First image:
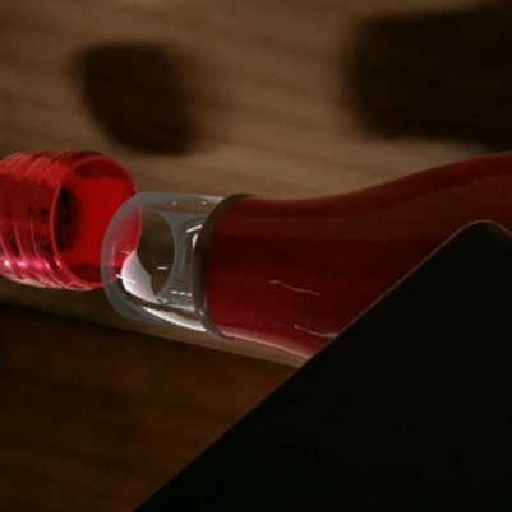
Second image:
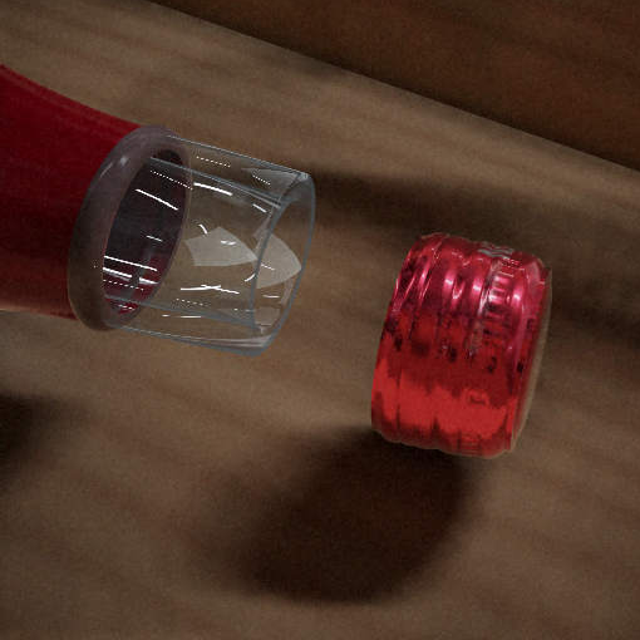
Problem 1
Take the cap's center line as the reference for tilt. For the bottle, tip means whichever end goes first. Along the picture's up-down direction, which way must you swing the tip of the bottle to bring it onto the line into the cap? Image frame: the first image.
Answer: Downward
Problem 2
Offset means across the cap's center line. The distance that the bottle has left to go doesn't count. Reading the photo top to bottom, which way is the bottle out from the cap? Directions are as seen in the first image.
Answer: Toward the bottom
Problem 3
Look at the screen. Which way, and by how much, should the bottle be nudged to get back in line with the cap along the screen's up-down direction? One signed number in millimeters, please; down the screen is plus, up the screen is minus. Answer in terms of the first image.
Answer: -6 mm
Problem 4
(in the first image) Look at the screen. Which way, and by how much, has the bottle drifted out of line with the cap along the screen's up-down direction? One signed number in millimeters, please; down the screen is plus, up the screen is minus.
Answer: +6 mm
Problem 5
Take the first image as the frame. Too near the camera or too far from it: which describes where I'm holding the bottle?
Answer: Too near the camera.
